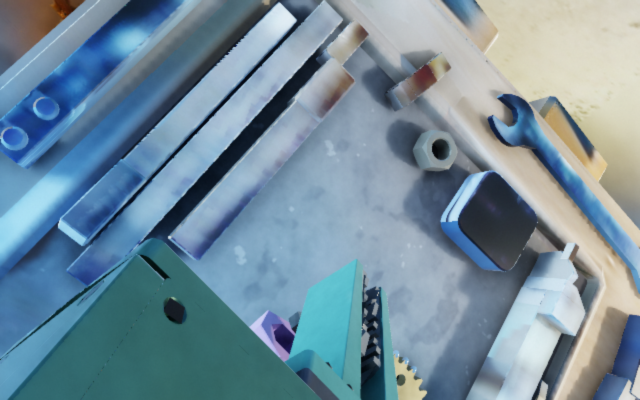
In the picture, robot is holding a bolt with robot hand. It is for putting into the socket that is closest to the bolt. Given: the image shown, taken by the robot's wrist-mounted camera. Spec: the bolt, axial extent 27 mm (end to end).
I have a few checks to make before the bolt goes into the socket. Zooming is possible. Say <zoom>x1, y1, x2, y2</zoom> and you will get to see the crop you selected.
<zoom>240, 290, 340, 390</zoom>
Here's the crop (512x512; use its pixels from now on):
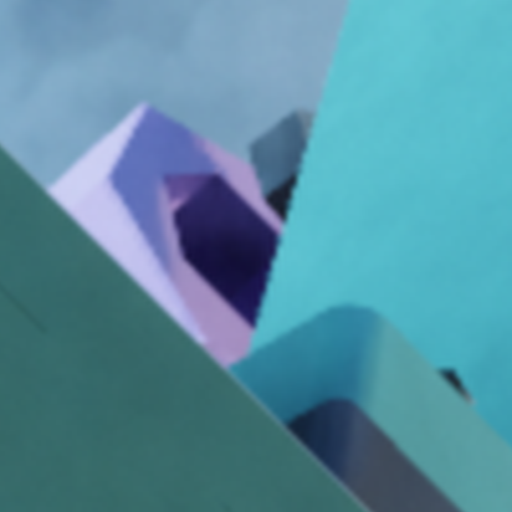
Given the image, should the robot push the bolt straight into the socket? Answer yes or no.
No. Swing the bolt's rear end 4.2 degrees up in the image and 3.4 degrees closer to the camera, pivoting on its leading end. Move the bolt 0.0028 m closer to the camera. Then guide it straight in.
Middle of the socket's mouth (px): (238, 251)
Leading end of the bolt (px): (292, 199)
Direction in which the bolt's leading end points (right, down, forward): [-0.77, 0.62, 0.14]
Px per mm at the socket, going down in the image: 13.0
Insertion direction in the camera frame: [-0.71, 0.68, 0.18]
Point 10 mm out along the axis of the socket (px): (329, 170)
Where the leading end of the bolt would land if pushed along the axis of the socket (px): (247, 239)
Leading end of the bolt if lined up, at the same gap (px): (283, 211)
